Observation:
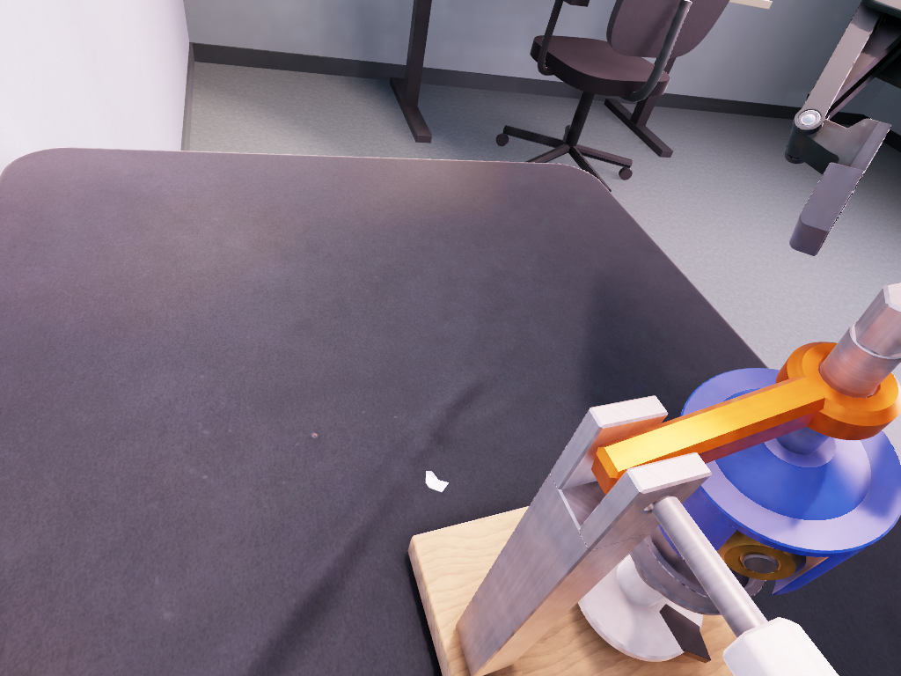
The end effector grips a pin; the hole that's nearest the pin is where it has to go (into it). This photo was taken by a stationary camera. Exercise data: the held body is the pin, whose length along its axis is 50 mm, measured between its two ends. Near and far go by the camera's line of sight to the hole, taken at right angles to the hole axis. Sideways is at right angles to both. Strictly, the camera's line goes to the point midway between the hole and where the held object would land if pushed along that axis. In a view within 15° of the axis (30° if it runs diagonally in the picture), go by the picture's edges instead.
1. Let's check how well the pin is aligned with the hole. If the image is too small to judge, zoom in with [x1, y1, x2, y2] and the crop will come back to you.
[590, 436, 830, 676]
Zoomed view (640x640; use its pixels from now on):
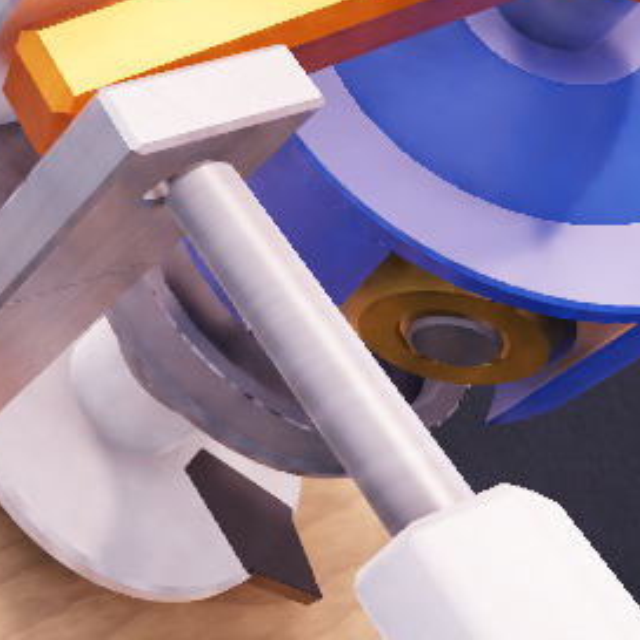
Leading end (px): (193, 177)
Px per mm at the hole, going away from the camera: 3.1
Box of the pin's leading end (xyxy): [159, 153, 227, 201]

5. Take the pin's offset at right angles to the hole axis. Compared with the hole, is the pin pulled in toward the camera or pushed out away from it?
Pulled in

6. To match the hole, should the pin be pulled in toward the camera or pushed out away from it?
Pushed out
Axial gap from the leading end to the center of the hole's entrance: 2 mm

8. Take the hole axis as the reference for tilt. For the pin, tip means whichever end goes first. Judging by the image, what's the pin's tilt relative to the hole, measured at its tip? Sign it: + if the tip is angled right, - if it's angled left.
-3°

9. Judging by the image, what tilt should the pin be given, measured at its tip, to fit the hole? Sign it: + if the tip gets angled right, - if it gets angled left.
3°

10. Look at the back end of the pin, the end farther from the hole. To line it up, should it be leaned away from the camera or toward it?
Away

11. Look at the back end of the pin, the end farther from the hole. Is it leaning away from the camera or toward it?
Toward it
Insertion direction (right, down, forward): [-0.31, -0.71, 0.63]

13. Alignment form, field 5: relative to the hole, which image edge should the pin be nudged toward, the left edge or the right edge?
Left edge

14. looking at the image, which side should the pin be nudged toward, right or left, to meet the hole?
left
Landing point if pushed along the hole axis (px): (180, 157)
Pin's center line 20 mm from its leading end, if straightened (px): (354, 433)
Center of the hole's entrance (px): (178, 183)
